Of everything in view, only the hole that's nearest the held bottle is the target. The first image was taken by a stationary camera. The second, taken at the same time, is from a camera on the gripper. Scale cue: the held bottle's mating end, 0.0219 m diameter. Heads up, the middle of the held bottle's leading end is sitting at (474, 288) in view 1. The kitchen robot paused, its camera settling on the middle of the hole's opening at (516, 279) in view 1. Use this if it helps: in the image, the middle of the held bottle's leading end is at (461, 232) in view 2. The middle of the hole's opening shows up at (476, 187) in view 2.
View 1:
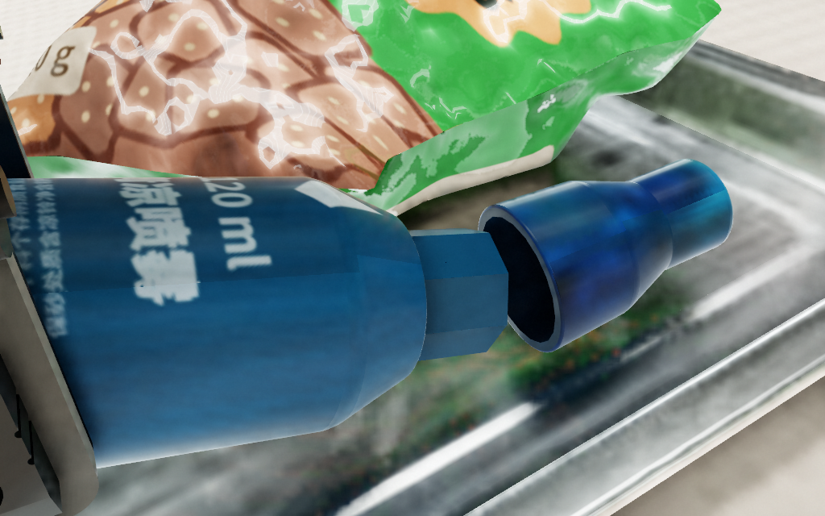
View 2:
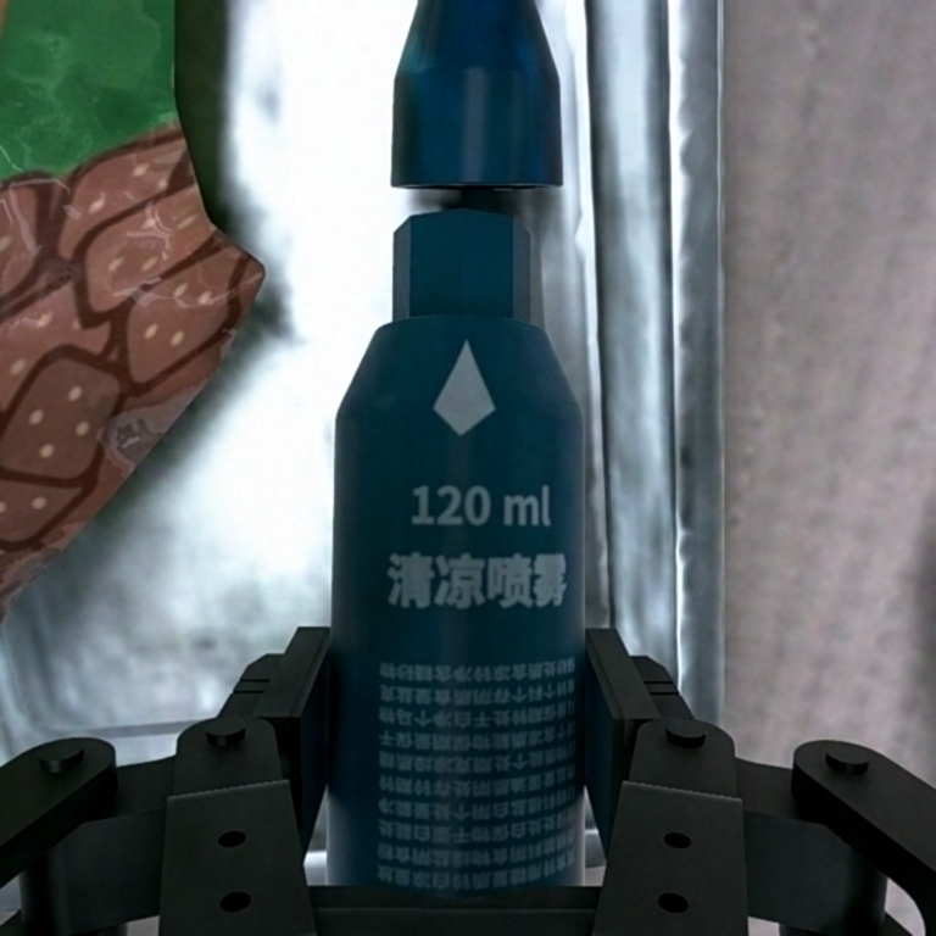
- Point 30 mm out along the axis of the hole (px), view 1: (369, 342)
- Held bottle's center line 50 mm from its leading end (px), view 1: (201, 312)
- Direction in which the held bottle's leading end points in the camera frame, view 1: [0.89, -0.05, 0.45]
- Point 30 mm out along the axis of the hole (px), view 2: (477, 363)
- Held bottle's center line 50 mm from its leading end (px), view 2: (458, 523)
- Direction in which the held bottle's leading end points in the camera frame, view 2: [0.01, -1.00, 0.07]
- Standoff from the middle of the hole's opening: 7.5 mm
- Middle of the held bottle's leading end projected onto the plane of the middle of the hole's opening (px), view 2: (461, 187)
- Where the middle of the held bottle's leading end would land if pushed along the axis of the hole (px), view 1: (509, 274)
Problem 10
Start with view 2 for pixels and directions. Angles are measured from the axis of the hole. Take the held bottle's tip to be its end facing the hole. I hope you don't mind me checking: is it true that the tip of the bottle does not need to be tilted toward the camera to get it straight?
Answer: No
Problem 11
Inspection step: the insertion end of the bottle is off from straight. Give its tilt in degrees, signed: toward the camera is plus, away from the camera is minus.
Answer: -20°
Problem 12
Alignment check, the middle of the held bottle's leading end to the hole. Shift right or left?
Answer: Right
